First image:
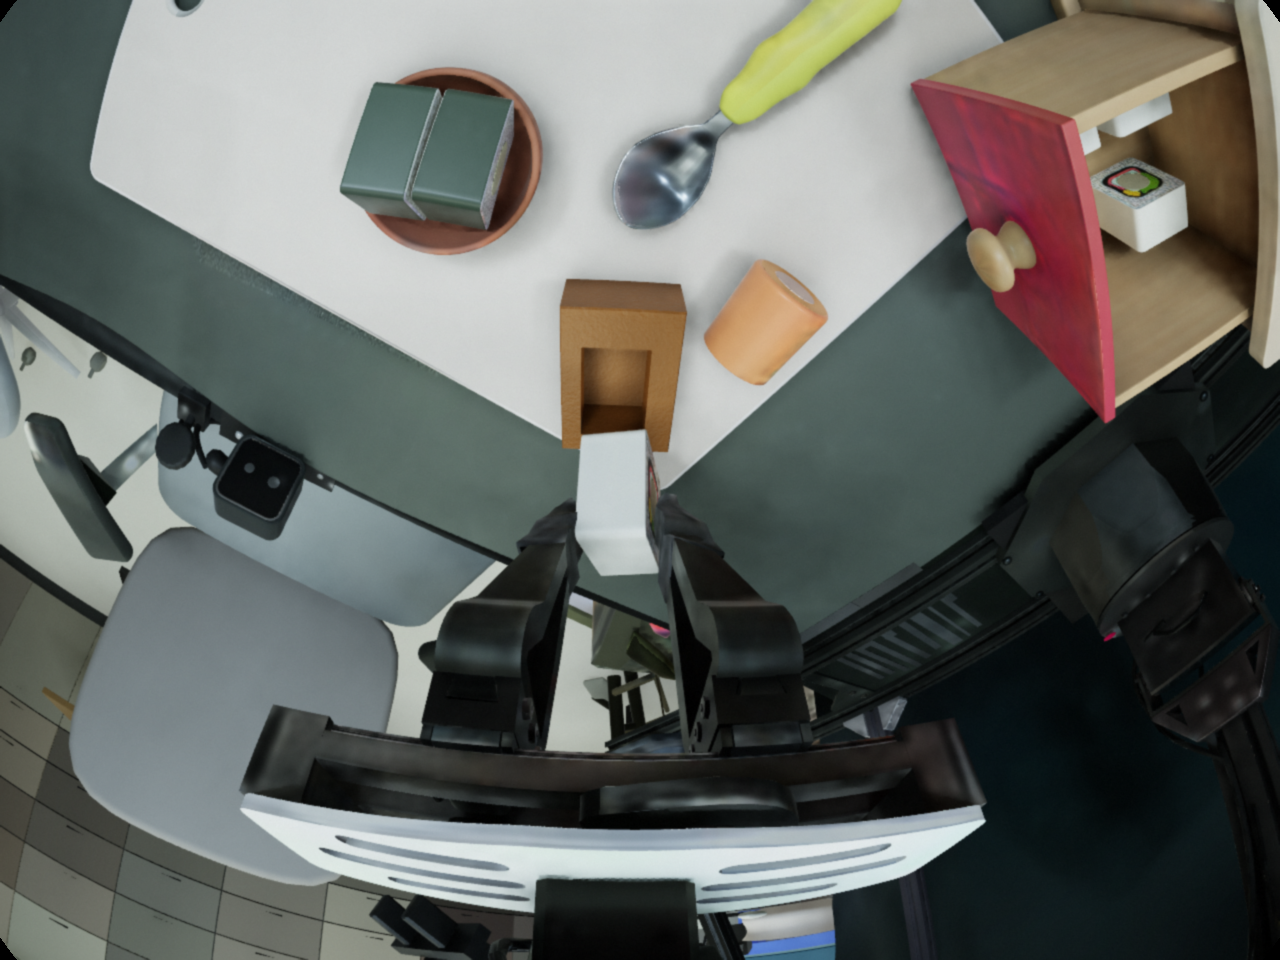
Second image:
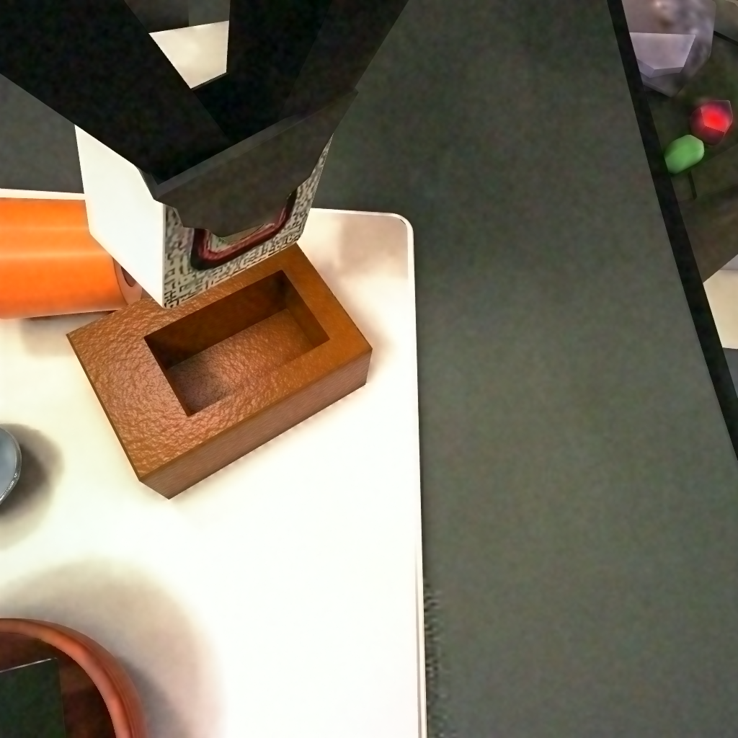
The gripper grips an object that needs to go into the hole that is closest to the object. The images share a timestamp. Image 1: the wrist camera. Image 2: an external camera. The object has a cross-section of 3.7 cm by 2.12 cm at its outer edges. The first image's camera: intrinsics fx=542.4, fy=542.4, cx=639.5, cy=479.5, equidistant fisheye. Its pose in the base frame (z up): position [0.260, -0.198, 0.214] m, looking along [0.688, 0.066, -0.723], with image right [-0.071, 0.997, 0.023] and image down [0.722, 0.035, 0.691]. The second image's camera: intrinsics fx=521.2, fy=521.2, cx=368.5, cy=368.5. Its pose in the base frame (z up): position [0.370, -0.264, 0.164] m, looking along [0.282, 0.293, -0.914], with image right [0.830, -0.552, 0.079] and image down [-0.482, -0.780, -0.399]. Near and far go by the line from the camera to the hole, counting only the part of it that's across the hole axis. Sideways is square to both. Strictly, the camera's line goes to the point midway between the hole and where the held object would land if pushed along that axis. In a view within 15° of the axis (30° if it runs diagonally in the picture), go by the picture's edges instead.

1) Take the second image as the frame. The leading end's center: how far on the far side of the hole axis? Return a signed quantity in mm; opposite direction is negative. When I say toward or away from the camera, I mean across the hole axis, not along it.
3.8

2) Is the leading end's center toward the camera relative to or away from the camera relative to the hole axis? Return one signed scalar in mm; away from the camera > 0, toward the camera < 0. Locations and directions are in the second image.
3.8

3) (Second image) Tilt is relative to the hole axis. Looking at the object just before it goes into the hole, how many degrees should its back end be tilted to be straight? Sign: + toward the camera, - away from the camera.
+3°

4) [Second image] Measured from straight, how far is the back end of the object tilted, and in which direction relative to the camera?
3°, away from the camera

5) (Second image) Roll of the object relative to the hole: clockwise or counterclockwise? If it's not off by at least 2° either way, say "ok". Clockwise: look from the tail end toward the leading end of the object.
counterclockwise

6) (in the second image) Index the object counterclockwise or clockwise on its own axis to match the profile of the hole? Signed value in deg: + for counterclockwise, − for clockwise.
-13
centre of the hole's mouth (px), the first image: (614, 394)
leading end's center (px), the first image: (623, 458)
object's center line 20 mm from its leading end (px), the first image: (622, 509)
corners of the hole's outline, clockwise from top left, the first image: (581, 347), (652, 350), (643, 436), (580, 434)
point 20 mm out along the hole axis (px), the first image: (613, 424)
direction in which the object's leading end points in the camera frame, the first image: [0.01, -0.87, 0.49]
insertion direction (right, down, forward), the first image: [-0.02, -0.69, 0.72]
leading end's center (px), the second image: (204, 241)
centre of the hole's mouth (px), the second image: (238, 338)
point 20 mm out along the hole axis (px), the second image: (225, 300)
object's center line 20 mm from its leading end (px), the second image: (212, 161)
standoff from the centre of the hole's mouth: 37.9 mm
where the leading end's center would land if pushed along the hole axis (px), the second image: (233, 326)
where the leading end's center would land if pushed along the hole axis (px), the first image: (623, 396)

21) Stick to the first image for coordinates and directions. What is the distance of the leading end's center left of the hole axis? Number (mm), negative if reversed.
-3.8
